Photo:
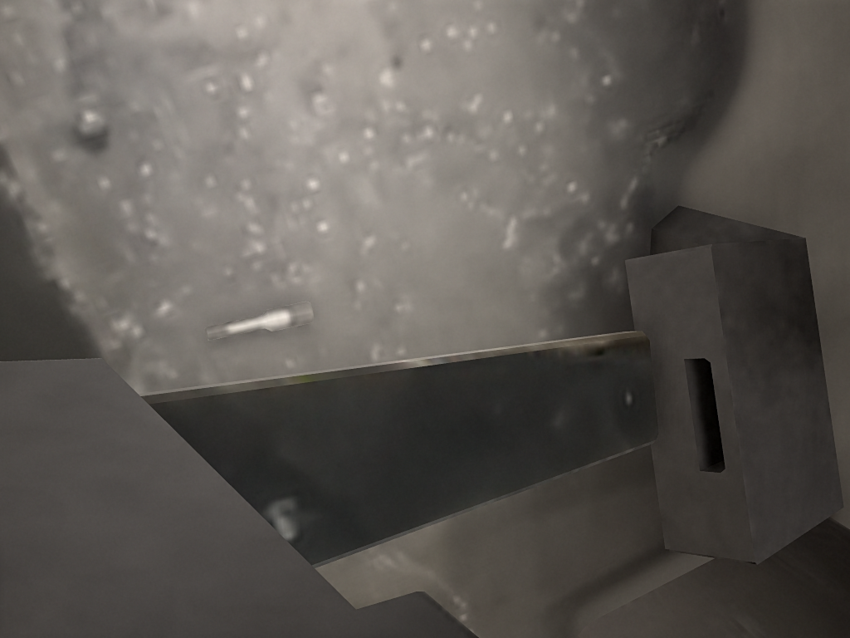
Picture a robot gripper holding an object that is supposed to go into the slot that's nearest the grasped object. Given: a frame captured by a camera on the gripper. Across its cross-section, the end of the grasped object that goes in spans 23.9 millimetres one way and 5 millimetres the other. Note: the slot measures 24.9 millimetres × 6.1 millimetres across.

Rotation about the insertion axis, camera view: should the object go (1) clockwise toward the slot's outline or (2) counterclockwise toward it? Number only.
2
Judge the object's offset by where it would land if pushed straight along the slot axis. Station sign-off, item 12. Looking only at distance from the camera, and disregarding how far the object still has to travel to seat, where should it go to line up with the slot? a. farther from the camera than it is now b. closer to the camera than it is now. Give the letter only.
b
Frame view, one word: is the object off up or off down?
up
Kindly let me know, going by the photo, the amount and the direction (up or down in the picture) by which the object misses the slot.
Up, 9.7 mm
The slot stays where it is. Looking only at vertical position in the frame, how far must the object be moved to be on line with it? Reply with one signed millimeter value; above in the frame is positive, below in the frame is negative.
-9.7 mm
